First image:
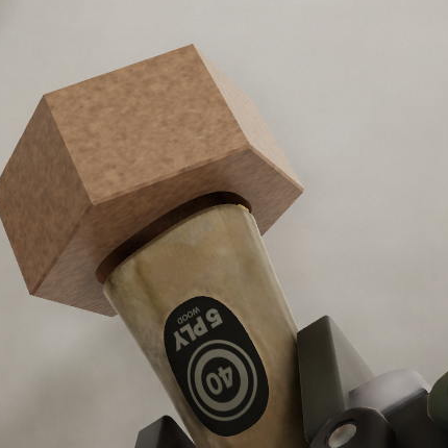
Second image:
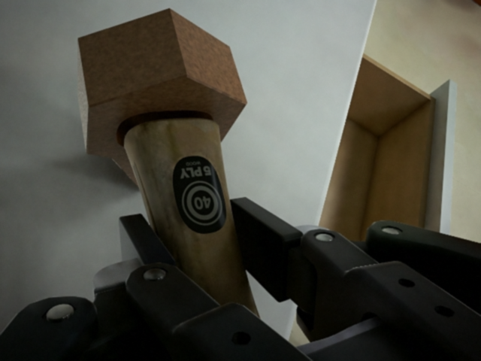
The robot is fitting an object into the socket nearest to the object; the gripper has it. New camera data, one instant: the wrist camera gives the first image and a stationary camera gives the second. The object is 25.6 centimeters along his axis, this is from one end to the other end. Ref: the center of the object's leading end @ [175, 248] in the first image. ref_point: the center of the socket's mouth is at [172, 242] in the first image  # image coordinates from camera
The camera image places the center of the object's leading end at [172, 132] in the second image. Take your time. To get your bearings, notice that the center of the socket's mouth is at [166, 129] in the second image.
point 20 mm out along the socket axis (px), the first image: [212, 324]
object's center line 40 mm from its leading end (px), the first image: [261, 426]
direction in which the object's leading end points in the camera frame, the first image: [-0.40, -0.82, 0.41]
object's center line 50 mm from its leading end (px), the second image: [201, 269]
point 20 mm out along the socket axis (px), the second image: [177, 178]
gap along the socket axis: 3.0 mm
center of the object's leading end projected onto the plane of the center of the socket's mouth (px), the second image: [170, 125]
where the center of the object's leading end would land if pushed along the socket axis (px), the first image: [169, 237]
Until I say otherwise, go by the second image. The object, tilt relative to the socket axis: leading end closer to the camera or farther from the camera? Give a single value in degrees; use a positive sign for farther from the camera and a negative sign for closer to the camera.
-1
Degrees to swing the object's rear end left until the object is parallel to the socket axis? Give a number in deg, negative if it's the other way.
-1
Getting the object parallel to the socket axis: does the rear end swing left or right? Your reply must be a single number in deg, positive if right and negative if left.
1
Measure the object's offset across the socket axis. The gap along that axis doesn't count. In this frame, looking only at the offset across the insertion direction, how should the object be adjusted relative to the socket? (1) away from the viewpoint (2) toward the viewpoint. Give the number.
1
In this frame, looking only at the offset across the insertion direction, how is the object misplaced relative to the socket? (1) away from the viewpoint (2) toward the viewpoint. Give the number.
2
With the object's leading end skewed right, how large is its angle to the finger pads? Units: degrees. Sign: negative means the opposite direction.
1
